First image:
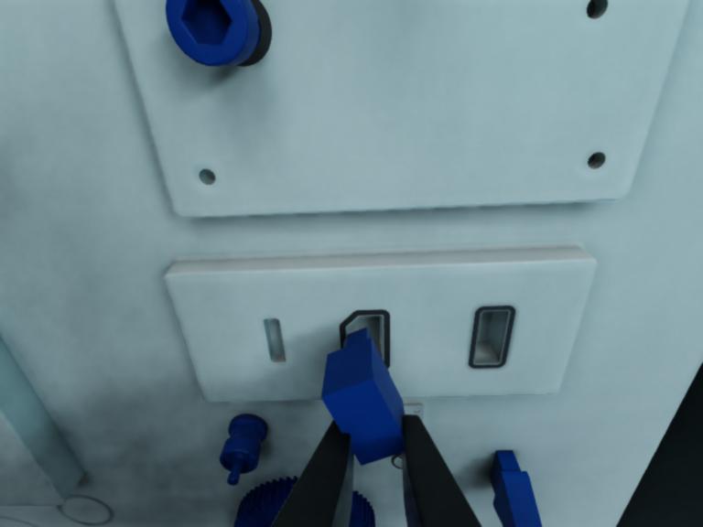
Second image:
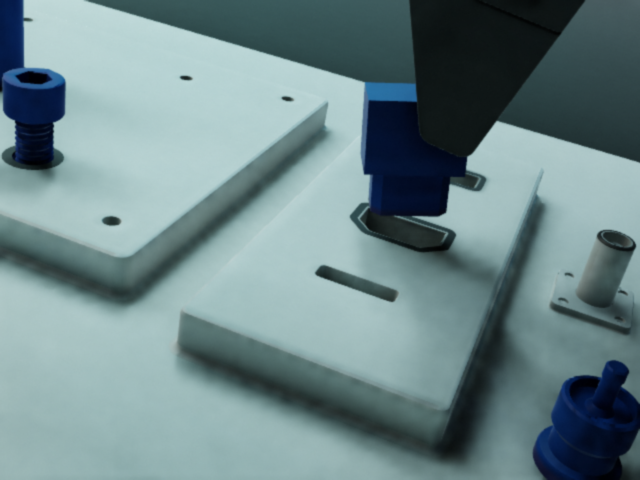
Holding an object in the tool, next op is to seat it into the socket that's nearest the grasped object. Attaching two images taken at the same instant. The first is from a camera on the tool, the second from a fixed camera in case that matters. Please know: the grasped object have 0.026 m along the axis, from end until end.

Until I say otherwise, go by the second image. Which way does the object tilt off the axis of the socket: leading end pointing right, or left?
right

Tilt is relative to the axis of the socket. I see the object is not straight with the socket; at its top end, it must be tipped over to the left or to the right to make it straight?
It must be tipped to the right.

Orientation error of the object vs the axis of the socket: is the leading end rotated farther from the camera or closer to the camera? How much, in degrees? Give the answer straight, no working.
1.0° closer
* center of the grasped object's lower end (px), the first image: (365, 355)
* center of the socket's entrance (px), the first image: (365, 342)
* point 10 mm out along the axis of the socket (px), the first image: (366, 366)
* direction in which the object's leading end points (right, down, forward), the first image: [0.02, -0.34, 0.94]
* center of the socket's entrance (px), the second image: (401, 228)
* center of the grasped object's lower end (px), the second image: (407, 208)
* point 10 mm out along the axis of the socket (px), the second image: (411, 189)
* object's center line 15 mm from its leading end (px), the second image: (413, 143)
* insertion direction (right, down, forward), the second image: [-0.17, 0.85, 0.49]
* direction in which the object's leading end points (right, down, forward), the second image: [-0.03, 0.89, 0.46]
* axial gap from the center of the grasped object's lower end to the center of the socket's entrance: 5.4 mm
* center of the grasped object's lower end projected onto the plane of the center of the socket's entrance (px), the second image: (402, 229)
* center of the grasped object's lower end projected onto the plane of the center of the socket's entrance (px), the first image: (365, 343)
